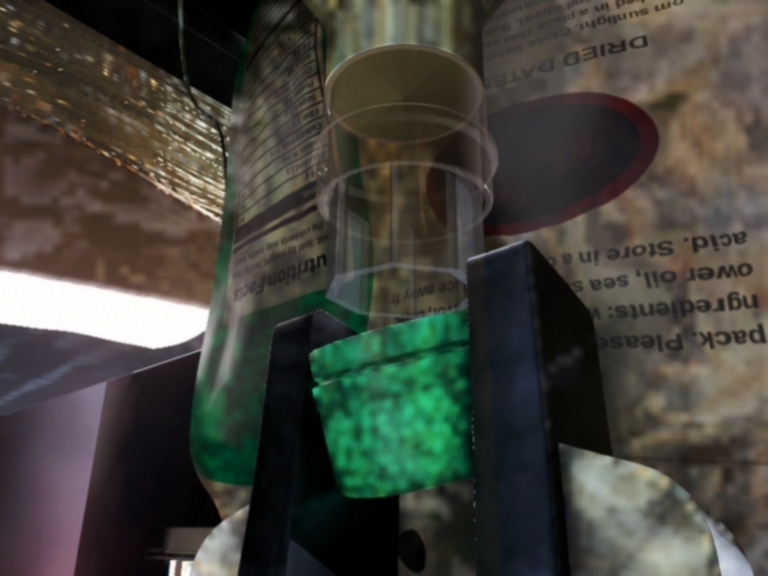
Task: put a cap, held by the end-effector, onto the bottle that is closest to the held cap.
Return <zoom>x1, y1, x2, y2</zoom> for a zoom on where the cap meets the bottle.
<zoom>220, 150, 570, 500</zoom>
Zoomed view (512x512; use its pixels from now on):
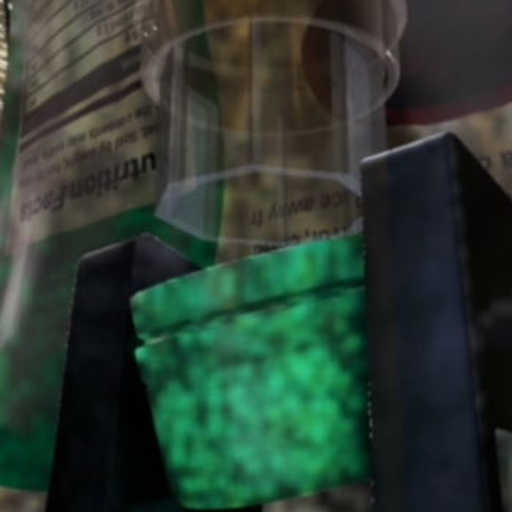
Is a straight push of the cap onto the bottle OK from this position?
Not yet. Swing the cap's tail end 14 degrees left and 12 degrees toward the camera, pivoting on its leading end. Then push it straight on.
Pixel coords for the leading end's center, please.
(271, 265)
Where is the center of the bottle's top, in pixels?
(269, 210)
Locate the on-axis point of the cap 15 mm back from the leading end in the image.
(314, 438)
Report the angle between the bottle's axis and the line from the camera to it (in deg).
70 degrees
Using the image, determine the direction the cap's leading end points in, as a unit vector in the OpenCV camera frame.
[-0.24, -0.96, 0.15]
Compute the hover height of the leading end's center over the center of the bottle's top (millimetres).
5 mm
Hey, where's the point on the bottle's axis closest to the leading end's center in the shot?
(269, 265)
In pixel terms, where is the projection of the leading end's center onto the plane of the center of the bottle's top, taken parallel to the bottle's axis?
(271, 210)
